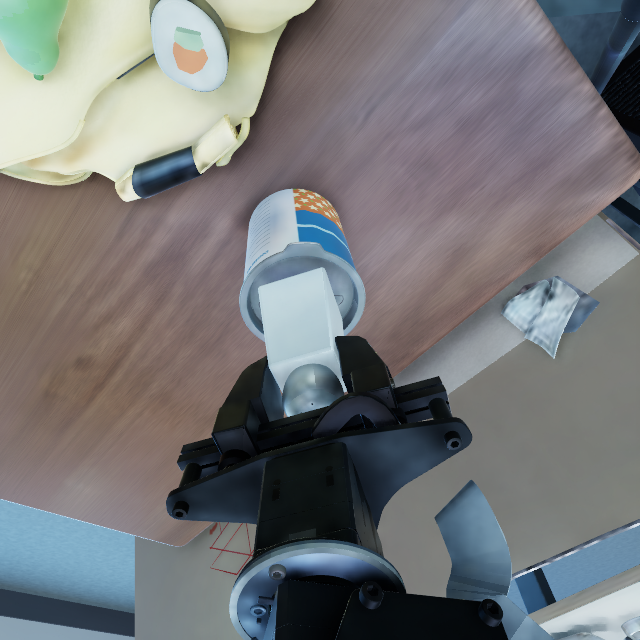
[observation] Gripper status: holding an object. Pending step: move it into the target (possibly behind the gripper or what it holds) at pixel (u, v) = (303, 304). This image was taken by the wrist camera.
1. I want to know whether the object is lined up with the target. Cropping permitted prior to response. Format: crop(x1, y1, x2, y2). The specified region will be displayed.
crop(170, 190, 460, 480)
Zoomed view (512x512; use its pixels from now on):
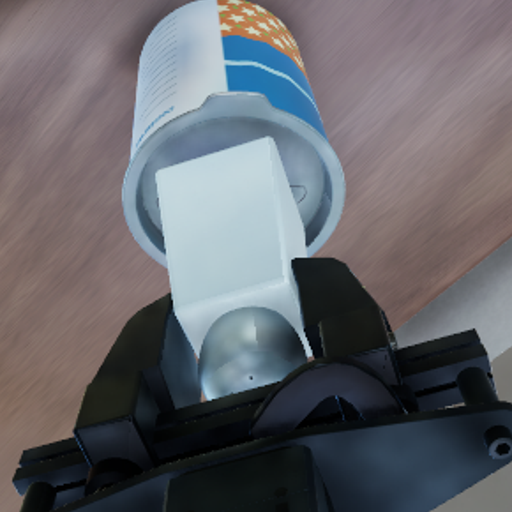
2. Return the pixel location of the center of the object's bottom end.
(232, 200)
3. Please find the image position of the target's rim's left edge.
(136, 211)
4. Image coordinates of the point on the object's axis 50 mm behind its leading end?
(247, 321)
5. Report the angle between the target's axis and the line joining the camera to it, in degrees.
37°
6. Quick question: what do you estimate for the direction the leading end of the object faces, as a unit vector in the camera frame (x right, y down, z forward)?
[-0.10, -0.62, 0.78]
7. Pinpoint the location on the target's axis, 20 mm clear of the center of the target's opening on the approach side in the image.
(239, 245)
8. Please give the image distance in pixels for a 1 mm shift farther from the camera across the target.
2.7
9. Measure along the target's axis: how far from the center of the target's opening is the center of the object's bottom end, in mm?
2 mm
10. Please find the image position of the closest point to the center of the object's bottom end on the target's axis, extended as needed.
(235, 206)
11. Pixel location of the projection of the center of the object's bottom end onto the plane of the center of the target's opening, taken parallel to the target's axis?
(231, 195)
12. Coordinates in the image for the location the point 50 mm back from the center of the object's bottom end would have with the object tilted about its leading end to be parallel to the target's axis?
(242, 321)
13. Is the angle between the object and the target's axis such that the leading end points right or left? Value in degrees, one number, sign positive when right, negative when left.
-1
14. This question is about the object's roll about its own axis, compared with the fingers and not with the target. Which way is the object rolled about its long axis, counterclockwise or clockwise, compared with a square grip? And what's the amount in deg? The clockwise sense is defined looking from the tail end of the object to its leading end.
0°
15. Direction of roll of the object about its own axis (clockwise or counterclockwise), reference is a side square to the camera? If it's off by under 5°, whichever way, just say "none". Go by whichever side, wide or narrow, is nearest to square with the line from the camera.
Counterclockwise
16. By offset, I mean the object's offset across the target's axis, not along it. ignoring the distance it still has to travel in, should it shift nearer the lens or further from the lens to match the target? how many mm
further from the lens, 3 mm
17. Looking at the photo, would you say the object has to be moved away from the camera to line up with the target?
Yes
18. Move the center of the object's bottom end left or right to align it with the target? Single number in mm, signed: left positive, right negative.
-1
